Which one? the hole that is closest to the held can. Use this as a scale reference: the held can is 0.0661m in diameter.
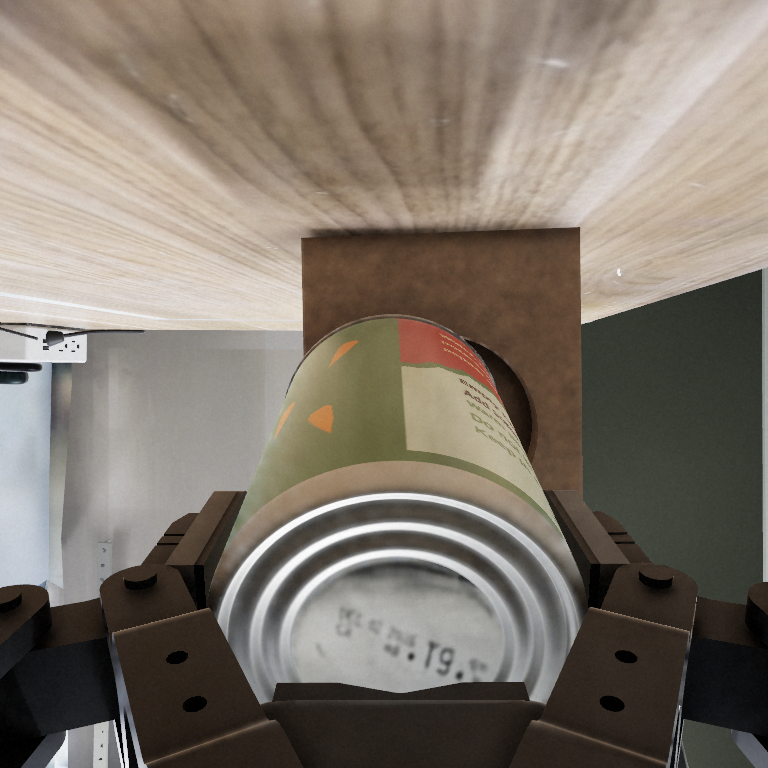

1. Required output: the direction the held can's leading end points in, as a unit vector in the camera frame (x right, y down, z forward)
[0.00, -0.33, 0.94]
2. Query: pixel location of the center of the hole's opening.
[440, 429]
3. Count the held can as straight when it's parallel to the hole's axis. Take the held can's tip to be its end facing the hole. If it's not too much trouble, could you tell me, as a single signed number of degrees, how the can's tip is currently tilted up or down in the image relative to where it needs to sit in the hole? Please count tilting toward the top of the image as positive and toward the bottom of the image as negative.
+17.7°
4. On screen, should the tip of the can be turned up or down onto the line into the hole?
down
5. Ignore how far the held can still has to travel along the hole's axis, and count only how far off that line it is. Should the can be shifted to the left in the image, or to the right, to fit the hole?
It should be shifted to the right.
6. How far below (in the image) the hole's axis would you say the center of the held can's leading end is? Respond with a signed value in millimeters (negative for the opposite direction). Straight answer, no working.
-6.1
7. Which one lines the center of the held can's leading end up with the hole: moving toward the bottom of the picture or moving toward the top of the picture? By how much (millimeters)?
Down, 6.1 mm
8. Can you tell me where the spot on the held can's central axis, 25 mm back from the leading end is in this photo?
[392, 454]
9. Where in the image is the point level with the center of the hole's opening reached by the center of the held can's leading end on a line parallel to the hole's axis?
[400, 412]
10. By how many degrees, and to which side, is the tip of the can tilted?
5.6° to the left
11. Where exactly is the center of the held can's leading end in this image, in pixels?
[392, 419]
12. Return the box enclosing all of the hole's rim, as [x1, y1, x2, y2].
[345, 333, 537, 524]
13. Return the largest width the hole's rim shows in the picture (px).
192 px
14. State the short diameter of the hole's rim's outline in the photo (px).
189 px
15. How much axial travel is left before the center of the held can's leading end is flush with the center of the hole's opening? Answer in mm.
Hard to tell when looking along the axis: about 23 to 47 mm. A side view would settle it.
